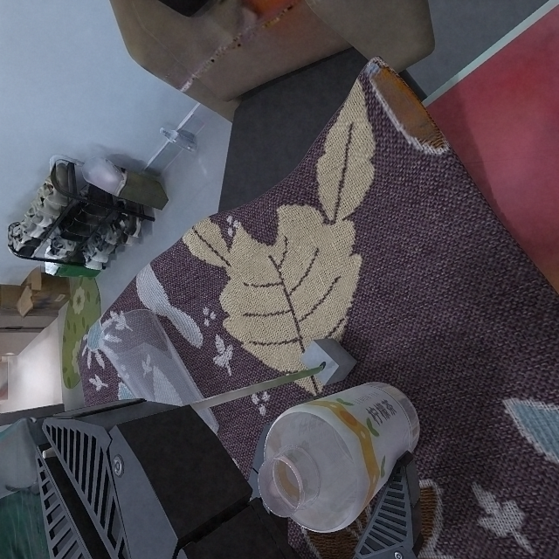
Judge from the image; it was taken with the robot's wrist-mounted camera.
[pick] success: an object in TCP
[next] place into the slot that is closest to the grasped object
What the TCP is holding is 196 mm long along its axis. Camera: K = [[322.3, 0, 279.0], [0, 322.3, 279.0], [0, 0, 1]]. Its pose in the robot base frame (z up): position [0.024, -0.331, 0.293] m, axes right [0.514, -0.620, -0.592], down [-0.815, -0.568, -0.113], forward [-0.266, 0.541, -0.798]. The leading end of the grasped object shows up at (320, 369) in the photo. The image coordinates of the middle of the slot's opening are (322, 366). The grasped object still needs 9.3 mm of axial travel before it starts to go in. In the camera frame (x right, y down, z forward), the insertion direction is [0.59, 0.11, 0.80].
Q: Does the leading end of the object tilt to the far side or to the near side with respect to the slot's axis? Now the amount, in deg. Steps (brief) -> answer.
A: Leading end at (320, 369)
50 mm back along its center line: (286, 380)
If it were straight, that would be at (285, 377)
The difference has a component of 0.2 px to the near side
At about 1.14 px/mm, that's 0.2 / 1.14 = 0.2 mm
Its rear end leans asin(0.2 / 50) = 0° that way
Final answer: 0 degrees

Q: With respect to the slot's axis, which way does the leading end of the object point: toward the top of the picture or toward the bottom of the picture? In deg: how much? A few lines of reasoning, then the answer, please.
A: Leading end at (320, 369)
50 mm back along its center line: (286, 380)
If it were straight, that would be at (285, 377)
The difference has a component of 2.7 px toward the bottom of the picture
At about 1.47 px/mm, that's 2.7 / 1.47 = 1.8 mm
Its rear end leans asin(1.8 / 50) = 2° that way, so its leading end points toward the top of the picture
Final answer: 2 degrees up

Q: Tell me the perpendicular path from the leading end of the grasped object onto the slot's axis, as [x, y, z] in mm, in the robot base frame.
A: [-1.2, 3.4, 0.0]

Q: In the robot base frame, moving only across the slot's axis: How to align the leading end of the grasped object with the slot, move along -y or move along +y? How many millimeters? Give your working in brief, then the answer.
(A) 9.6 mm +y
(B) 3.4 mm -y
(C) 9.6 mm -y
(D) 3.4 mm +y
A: Move toward the bottom of the picture ≈ -2.1 mm, along [-0.58, -0.81, 0.00]
Move to the far side ≈ 3.0 mm, along [-0.81, 0.58, 0.00]
y: -2.1 × -0.81 + 3.0 × 0.58 = 3.4 mm
Final answer: D

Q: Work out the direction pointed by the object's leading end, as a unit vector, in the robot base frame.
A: [0.02, 0.03, -1.00]

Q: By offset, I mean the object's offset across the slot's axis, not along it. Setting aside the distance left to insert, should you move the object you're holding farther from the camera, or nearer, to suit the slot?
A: Farther

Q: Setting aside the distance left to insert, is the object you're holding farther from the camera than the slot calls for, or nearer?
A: Nearer

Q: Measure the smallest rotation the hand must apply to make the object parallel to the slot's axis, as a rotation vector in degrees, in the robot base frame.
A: [-2, 1, 0]

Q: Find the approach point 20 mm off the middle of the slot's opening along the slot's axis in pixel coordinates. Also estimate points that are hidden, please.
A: (310, 369)

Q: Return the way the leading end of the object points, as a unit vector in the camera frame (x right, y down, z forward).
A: [0.58, 0.08, 0.81]

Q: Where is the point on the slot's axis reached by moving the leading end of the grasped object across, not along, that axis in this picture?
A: (316, 367)

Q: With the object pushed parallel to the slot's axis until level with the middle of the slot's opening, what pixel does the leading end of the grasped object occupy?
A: (325, 368)
